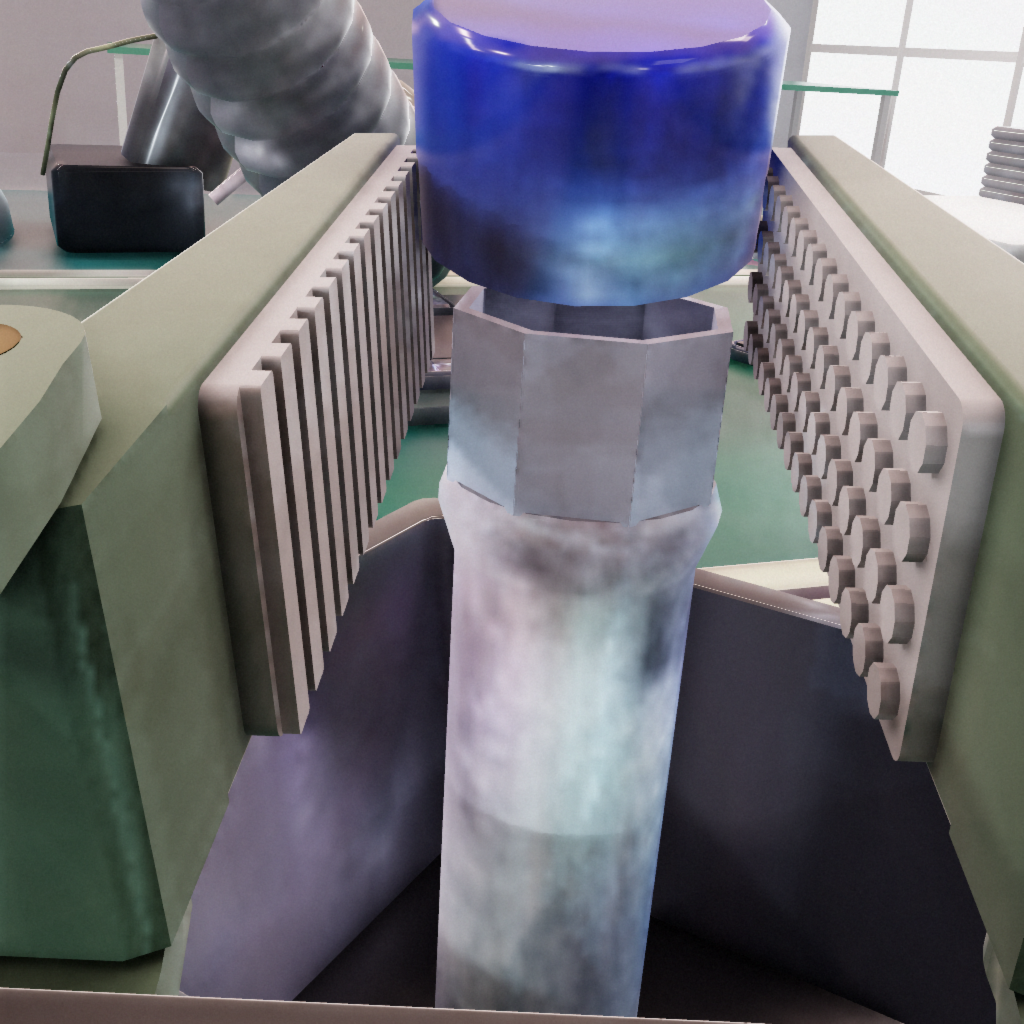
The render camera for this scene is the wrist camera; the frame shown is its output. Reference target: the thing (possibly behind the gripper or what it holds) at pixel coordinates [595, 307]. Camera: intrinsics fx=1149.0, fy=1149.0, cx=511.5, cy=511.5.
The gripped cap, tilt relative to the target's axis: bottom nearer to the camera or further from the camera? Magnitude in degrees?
16° further

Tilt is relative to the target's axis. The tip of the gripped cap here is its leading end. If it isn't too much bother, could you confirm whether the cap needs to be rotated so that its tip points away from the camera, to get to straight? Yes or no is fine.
No

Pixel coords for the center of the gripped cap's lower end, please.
(587, 226)

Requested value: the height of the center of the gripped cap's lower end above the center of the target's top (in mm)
7.2

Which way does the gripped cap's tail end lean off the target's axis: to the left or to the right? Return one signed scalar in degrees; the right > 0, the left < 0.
-1

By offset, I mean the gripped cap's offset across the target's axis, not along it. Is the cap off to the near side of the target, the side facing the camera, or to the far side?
far

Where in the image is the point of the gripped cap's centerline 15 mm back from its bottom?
(596, 76)

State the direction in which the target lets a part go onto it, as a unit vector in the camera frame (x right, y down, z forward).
[-0.06, 0.92, 0.38]

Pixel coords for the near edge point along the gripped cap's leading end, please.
(580, 306)
